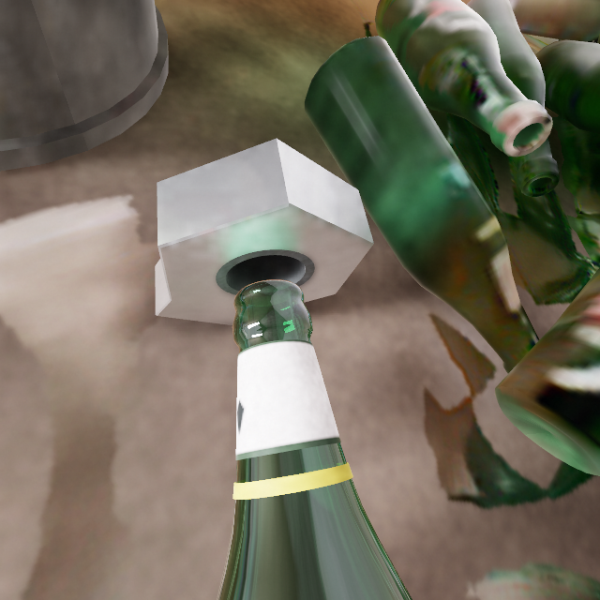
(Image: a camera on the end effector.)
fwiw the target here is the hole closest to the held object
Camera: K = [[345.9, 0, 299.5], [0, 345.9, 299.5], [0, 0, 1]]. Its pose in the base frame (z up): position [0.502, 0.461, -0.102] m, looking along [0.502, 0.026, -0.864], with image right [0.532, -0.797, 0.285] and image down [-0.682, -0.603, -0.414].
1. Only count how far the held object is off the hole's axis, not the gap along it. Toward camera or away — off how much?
2.8 mm away from the camera.
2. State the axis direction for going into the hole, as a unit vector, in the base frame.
[0.72, 0.69, 0.00]
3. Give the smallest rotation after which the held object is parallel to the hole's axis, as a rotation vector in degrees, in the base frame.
[1, -1, 1]
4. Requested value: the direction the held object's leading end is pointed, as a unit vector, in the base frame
[0.73, 0.68, -0.02]
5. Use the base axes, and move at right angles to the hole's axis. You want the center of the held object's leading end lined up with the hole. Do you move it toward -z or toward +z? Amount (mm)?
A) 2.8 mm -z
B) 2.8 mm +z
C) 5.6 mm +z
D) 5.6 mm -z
B
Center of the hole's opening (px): (266, 276)
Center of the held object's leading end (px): (268, 294)
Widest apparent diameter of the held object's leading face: 68 px
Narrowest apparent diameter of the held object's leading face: 29 px
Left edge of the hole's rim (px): (226, 281)
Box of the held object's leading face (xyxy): [234, 278, 301, 308]
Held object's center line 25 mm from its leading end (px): (276, 357)
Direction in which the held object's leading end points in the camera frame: [-0.16, -0.90, 0.40]
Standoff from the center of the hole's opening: 6.5 mm
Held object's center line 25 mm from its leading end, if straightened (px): (277, 357)
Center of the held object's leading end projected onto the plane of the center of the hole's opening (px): (266, 279)
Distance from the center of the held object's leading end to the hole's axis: 2.8 mm
